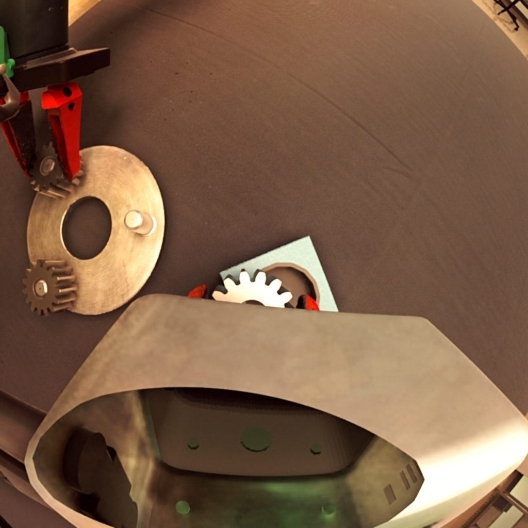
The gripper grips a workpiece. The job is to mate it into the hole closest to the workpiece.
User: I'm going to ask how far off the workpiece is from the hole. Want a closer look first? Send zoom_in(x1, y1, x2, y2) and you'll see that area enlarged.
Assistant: zoom_in(140, 210, 360, 430)
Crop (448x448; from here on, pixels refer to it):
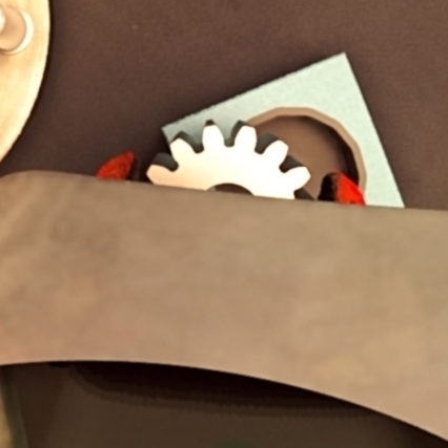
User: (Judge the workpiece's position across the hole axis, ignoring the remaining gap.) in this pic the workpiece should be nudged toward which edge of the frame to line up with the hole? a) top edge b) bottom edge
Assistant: b
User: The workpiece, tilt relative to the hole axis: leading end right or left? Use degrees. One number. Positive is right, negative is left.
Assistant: 1
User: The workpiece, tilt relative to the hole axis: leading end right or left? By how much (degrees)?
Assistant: Right, 1°
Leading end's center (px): [223, 195]
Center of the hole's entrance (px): [292, 183]
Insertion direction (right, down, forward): [-0.10, -0.01, 1.00]
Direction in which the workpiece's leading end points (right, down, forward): [-0.09, -0.03, 1.00]
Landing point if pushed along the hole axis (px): [220, 182]
